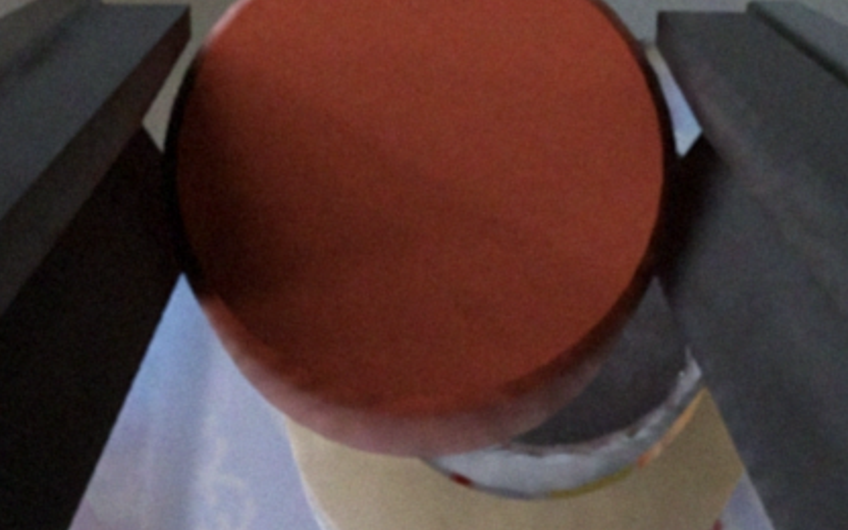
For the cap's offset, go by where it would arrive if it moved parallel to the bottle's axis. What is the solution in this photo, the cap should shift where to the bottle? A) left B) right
B
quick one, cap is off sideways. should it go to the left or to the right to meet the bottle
to the right
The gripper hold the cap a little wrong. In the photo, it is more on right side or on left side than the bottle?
Left side
